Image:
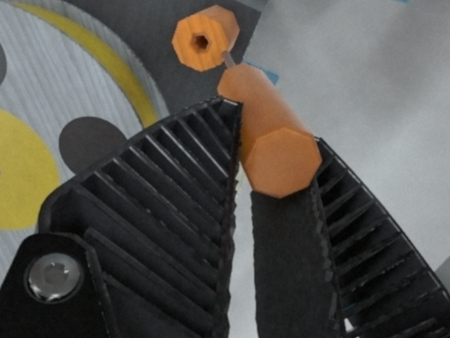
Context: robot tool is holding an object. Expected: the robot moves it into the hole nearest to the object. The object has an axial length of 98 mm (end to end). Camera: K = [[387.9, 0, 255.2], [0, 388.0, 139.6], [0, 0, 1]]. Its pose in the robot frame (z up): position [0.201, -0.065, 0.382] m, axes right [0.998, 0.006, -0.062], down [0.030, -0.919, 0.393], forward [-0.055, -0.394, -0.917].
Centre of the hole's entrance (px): (200, 43)
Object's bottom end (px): (225, 54)
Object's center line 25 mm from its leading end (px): (232, 68)
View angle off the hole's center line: 15 degrees
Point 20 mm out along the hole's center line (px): (189, 52)
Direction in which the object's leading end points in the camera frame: [-0.18, -0.40, 0.90]

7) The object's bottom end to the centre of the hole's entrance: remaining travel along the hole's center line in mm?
Hard to tell from nearly end-on: about 0 to 14 mm. A side view would settle it.
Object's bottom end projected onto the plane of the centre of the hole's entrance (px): (226, 52)

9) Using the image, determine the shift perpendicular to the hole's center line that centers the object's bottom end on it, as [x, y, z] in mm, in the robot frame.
[-10.6, 3.8, 0.0]

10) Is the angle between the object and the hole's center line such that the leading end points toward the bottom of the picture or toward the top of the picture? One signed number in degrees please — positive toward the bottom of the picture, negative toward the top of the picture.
-1

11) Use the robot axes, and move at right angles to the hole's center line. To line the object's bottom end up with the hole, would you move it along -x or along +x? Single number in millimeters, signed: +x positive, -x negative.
-10.6

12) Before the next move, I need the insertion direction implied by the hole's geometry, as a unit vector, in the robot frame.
[0.00, 0.00, -1.00]

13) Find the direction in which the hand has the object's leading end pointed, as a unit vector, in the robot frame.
[-0.24, 0.01, -0.97]

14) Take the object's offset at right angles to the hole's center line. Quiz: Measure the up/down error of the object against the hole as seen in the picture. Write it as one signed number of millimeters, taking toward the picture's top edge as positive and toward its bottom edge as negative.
-3.8 mm

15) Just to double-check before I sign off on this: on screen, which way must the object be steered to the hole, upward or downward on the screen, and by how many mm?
Upward, 3.8 mm
